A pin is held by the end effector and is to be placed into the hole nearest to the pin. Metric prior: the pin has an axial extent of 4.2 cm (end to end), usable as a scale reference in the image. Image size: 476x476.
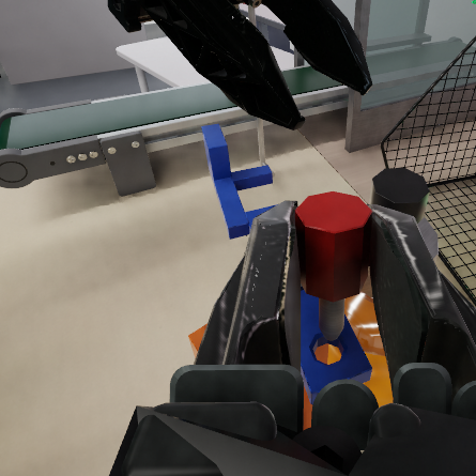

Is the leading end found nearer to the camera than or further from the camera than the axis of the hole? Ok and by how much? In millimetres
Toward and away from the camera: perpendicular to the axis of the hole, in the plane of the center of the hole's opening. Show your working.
Leading end at (331,335), hole at (328,347)
Gap along the axis ≈ 2.7 mm
Pushed straight in, it lands at (330,340)
Its miss has a component of 7.1 px further from the camera
Scale that way ≈ 3.3 px/mm
Offset = 7.1 / 3.3 = 2.2 mm
So: 2.2 mm further
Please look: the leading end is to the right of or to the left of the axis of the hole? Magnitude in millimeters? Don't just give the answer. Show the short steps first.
Leading end at (331,335), hole at (328,347)
Gap along the axis ≈ 2.7 mm
Pushed straight in, it lands at (330,340)
Its miss has a component of 1.7 px to the right
Scale that way ≈ 3.5 px/mm
Offset = 1.7 / 3.5 = 0.5 mm
So: 0.5 mm right
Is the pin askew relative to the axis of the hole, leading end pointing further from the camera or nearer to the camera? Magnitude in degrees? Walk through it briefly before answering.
Leading end at (331,335)
30 mm back along its center line: (332,250)
If it were straight, that would be at (336,264)
The difference has a component of 14.7 px further from the camera
At about 3.12 px/mm, that's 14.7 / 3.12 = 4.7 mm
Its back end leans asin(4.7 / 30) = 9° that way, so its leading end points nearer to the camera
So: 9° nearer
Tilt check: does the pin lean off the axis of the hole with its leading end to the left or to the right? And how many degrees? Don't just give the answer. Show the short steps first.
Leading end at (331,335)
30 mm back along its center line: (332,250)
If it were straight, that would be at (336,264)
The difference has a component of 4.5 px to the left
At about 4.09 px/mm, that's 4.5 / 4.09 = 1.1 mm
Its back end leans asin(1.1 / 30) = 2° that way, so its leading end points to the right
So: 2° right
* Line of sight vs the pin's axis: 41°
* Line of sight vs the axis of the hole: 30°
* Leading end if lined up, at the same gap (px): (328,342)
